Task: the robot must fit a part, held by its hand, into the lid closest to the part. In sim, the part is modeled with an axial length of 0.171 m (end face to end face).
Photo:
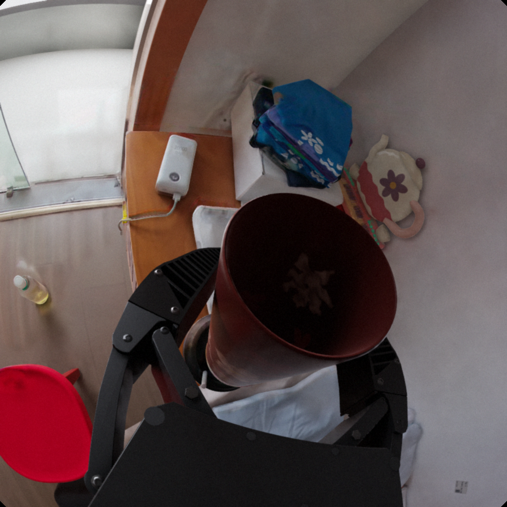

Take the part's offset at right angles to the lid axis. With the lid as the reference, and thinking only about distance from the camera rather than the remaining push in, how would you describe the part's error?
Further from the camera than the target
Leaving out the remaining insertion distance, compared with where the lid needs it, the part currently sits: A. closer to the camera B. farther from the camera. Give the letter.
B
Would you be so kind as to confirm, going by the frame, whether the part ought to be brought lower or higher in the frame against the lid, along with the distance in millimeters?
Higher, 2.8 mm
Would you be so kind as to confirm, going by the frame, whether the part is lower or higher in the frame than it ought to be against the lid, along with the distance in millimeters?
Lower, 2.8 mm
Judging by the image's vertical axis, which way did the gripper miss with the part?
Down
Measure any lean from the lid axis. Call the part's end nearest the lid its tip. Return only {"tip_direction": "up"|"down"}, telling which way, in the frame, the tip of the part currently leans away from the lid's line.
{"tip_direction": "down"}
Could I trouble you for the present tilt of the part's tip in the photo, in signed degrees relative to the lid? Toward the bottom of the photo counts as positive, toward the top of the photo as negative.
+14.0°
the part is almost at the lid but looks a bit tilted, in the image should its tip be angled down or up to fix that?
its tip should be angled up.
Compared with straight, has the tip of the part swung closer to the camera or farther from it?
farther
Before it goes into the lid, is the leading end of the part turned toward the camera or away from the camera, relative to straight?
away
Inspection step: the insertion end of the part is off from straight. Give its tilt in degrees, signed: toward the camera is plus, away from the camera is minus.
-13.0°
